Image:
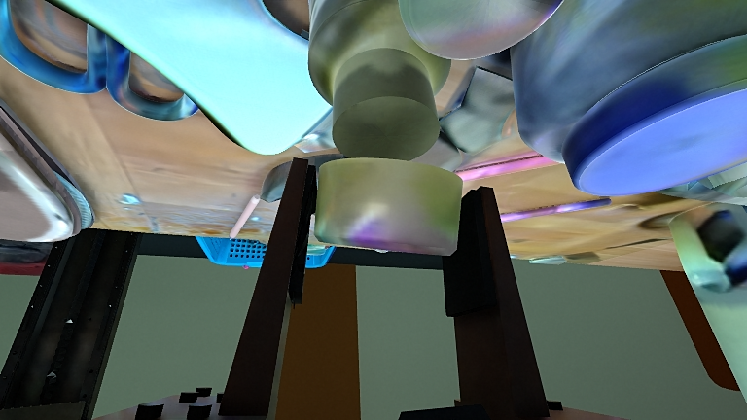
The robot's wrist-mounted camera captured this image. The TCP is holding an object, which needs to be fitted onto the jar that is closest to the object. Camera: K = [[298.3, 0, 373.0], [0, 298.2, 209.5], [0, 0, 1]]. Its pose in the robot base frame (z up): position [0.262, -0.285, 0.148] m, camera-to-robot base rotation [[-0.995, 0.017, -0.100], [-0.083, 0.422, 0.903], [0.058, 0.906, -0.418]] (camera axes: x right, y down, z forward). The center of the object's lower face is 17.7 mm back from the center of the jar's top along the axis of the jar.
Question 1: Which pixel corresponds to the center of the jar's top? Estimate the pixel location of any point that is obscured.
(386, 136)
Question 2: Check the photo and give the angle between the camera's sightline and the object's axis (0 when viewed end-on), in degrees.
78
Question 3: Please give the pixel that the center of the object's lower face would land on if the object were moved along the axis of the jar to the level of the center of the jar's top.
(386, 136)
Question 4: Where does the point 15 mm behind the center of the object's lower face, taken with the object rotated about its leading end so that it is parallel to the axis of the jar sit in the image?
(393, 220)
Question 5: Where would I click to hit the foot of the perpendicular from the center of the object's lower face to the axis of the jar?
(390, 179)
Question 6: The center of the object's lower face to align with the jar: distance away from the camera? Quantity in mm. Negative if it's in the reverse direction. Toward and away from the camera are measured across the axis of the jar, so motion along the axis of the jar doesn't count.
+0.1
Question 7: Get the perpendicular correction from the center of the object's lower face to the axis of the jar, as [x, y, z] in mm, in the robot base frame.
[-0.2, 0.0, 0.0]
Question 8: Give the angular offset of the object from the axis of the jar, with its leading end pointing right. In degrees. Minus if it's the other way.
+11
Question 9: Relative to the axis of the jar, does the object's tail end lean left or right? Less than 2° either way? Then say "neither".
left
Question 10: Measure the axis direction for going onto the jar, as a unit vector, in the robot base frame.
[0.00, 0.00, -1.00]
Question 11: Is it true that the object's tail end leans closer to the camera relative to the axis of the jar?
no
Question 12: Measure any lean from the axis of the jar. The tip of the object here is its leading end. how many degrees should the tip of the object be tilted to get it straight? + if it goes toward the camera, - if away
-18°
